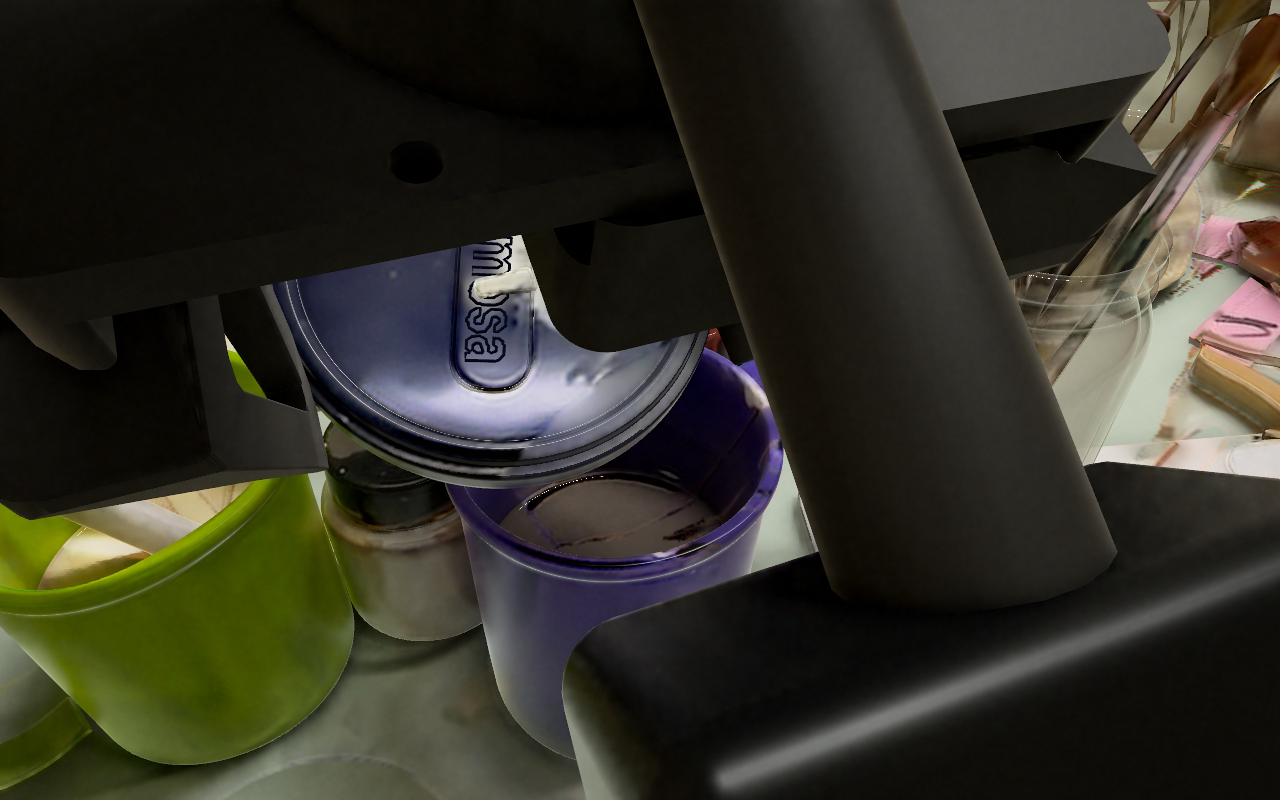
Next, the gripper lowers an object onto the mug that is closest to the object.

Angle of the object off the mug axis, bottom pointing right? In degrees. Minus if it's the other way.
-7
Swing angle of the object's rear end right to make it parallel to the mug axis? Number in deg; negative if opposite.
-7
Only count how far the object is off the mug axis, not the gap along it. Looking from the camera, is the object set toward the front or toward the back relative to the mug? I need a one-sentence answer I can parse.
It is set toward the front.
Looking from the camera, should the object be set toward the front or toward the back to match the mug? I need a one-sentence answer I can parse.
It should be set toward the back.
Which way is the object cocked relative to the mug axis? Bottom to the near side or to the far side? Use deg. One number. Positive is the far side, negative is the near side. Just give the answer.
+31
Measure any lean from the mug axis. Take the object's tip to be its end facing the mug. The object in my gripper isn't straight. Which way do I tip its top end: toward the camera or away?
Away from the camera.
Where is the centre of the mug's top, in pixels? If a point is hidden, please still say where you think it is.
(612, 431)
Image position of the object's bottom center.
(496, 278)
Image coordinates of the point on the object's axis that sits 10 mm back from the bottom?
(497, 256)
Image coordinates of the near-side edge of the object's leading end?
(493, 492)
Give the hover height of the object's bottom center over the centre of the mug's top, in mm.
52.5 mm
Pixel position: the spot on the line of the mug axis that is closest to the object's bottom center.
(606, 255)
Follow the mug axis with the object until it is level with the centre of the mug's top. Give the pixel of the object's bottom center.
(520, 456)
